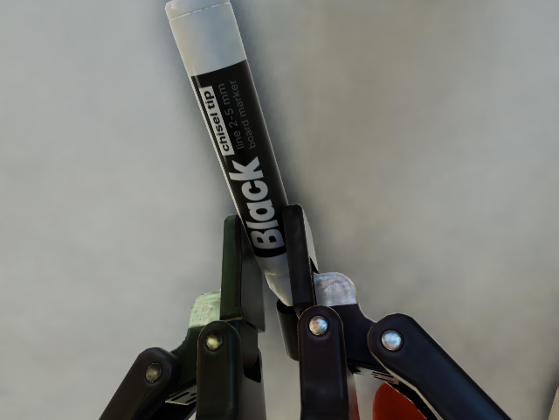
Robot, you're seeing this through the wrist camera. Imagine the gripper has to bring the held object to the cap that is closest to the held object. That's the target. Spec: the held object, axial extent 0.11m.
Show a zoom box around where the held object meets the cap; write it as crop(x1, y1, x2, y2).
crop(180, 170, 340, 330)
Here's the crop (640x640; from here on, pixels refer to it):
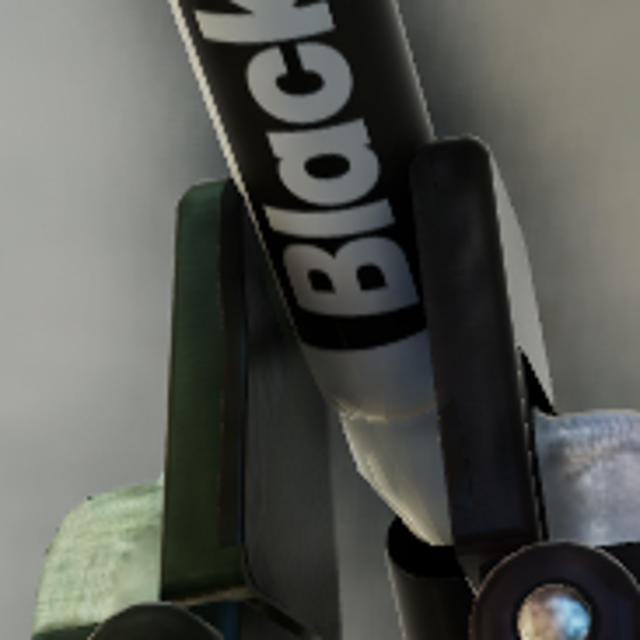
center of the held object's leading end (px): x=451, y=516
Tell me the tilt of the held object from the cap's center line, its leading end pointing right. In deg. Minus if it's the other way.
2
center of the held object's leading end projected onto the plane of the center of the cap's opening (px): x=455, y=530
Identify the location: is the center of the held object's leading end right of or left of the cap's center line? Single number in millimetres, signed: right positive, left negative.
-0.3
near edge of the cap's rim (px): x=471, y=574
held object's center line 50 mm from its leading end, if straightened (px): x=323, y=67
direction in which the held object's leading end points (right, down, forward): [0.26, 0.85, 0.45]
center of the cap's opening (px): x=457, y=528
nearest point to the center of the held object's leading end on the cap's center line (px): x=454, y=514
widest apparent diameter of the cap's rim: 144 px
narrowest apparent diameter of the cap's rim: 92 px
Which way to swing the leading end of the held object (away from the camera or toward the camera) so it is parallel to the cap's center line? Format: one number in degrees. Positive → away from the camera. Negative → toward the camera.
-3
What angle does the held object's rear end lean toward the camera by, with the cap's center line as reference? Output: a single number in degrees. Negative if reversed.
3
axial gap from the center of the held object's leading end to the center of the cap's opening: 1.8 mm
